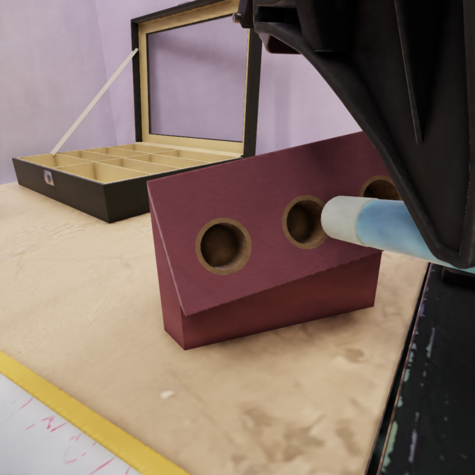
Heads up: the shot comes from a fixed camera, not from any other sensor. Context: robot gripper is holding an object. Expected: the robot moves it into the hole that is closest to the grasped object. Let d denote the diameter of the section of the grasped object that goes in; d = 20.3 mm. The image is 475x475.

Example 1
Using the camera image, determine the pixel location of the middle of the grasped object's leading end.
(337, 217)
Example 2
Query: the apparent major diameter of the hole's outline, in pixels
45 px
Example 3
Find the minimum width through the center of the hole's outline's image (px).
41 px
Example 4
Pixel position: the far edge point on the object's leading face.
(354, 214)
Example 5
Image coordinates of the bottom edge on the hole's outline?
(309, 244)
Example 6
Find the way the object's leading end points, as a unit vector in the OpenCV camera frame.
[-0.36, -0.16, 0.92]
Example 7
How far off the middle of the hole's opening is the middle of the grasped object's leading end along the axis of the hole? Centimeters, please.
1.8 cm
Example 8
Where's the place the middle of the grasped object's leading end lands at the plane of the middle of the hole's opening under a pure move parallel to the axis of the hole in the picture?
(319, 219)
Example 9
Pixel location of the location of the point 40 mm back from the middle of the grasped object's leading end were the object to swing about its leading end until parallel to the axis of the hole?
(393, 210)
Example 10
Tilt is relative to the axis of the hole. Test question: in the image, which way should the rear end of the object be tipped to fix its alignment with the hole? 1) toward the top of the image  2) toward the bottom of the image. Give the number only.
1
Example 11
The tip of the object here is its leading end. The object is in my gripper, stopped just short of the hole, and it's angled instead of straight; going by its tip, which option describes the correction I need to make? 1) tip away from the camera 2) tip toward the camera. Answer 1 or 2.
1
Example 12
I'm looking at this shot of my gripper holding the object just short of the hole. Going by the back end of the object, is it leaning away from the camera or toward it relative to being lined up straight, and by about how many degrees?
Away from the camera, 6°
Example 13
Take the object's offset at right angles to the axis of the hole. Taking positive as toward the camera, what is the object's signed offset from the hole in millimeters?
-7 mm
